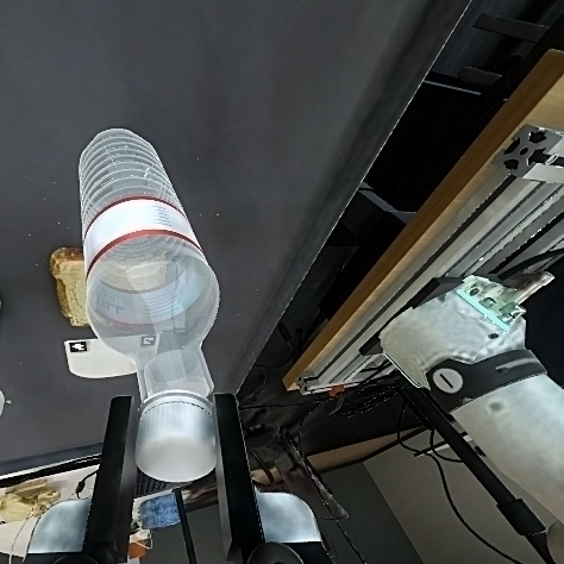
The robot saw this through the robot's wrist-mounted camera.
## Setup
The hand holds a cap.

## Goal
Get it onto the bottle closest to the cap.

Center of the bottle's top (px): [180, 398]
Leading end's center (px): [177, 416]
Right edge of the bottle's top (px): [210, 389]
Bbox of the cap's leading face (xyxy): [137, 388, 217, 440]
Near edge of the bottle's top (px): [177, 384]
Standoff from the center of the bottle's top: 6 mm
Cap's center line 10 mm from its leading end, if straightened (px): [184, 445]
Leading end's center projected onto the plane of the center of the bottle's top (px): [172, 399]

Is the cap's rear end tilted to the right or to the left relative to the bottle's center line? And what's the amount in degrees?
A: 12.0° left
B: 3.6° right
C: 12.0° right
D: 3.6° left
A

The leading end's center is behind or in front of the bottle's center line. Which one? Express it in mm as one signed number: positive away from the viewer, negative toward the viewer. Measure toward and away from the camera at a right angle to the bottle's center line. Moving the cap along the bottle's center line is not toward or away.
0

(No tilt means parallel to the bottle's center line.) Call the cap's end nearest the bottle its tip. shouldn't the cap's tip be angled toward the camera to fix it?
yes
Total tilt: 22.3°
